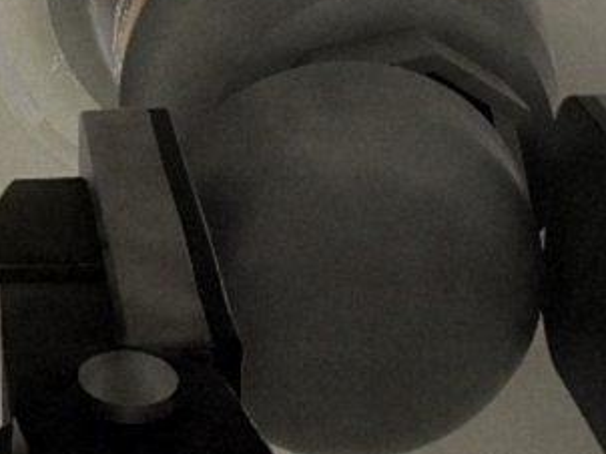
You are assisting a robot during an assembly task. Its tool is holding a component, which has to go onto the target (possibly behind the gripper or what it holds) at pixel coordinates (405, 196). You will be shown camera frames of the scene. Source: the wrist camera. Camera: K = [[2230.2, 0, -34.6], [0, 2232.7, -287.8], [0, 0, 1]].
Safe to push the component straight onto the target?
Not yet. Tilt the component's back end 3° up in the image, pivoting on its leading end. Move the component 7 mm right and 1 mm up in the image. Then slide it straight on.
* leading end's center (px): [337, 244]
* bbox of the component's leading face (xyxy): [145, 61, 529, 420]
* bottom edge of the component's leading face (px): [330, 420]
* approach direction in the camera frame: [-0.07, -0.16, 0.98]
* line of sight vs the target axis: 26°
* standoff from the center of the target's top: 7 mm
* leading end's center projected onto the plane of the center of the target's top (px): [318, 211]
